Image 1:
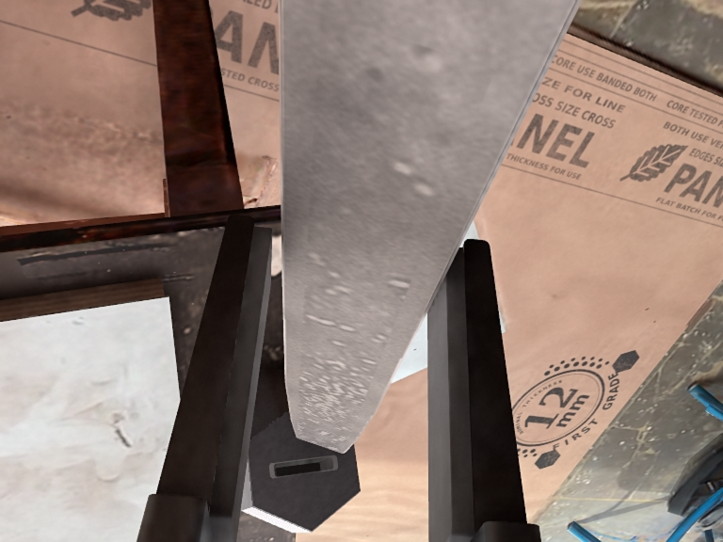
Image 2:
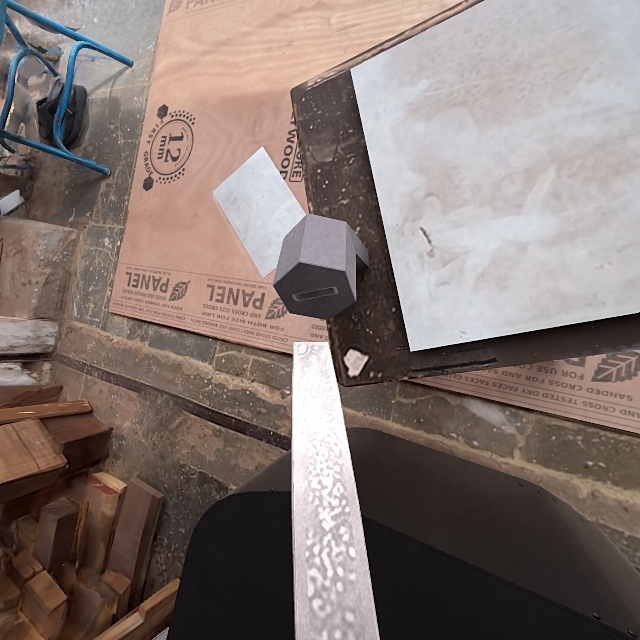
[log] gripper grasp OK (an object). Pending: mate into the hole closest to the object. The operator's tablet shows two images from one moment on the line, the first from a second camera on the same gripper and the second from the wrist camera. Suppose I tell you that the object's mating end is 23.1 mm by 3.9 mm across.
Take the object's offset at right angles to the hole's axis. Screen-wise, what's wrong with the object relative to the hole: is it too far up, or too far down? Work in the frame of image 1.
It's too far up on the screen.
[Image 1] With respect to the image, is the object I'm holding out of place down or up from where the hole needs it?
up
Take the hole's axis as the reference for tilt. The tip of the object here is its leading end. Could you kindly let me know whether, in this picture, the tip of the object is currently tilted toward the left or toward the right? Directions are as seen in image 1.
The tip is tilted toward the right.
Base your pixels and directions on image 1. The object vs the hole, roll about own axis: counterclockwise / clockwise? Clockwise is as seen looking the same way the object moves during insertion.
clockwise
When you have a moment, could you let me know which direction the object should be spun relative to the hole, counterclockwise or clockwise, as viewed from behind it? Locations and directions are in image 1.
Counterclockwise
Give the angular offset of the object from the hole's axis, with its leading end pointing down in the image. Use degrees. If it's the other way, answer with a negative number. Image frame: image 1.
4
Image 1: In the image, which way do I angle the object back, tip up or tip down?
Tip up
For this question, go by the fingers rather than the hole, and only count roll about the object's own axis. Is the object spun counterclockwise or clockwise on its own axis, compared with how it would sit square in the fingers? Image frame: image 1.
clockwise
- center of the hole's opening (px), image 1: (303, 466)
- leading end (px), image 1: (321, 442)
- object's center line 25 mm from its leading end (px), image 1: (323, 428)
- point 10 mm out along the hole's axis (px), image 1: (308, 464)
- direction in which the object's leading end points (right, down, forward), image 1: [-0.08, 0.38, 0.92]
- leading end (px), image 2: (310, 343)
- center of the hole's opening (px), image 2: (314, 294)
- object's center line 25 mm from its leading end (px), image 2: (314, 384)
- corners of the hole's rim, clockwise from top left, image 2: (294, 294), (333, 287), (335, 293), (297, 300)
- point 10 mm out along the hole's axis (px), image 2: (313, 306)
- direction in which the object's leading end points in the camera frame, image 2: [-0.10, -0.79, 0.61]
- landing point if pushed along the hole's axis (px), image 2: (315, 301)
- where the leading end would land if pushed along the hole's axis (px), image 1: (306, 450)
